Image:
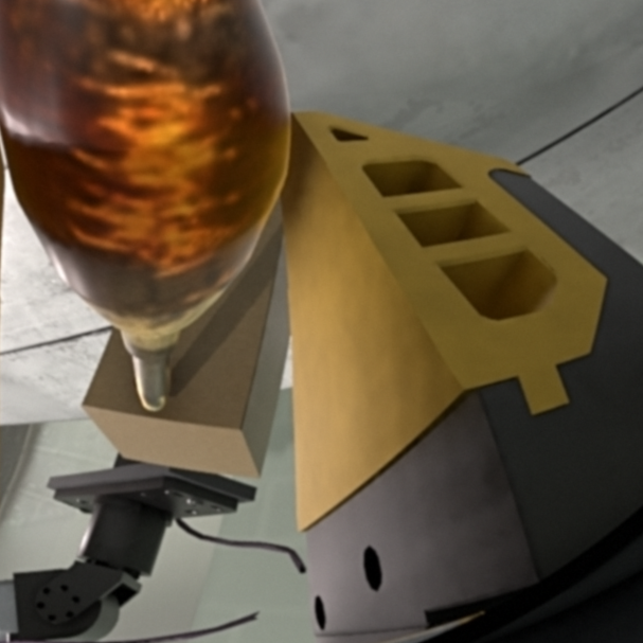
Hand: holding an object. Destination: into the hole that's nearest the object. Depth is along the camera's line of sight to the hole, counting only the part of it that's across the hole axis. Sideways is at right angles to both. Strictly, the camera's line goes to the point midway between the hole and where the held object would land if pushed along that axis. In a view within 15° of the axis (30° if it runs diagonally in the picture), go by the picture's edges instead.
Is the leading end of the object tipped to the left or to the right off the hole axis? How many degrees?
Left, 11 deg
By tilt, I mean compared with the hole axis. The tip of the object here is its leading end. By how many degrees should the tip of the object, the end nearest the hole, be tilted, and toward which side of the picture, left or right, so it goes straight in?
11° to the right
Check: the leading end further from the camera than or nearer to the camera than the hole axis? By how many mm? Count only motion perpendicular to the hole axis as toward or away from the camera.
Nearer, 7.0 mm
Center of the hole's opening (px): [152, 379]
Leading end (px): [154, 401]
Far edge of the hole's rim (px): [144, 366]
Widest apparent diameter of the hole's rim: 37 px
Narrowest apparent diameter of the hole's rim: 30 px
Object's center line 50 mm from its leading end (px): [144, 278]
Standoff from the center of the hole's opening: 1.3 mm
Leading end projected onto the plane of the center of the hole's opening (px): [156, 404]
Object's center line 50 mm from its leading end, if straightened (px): [87, 286]
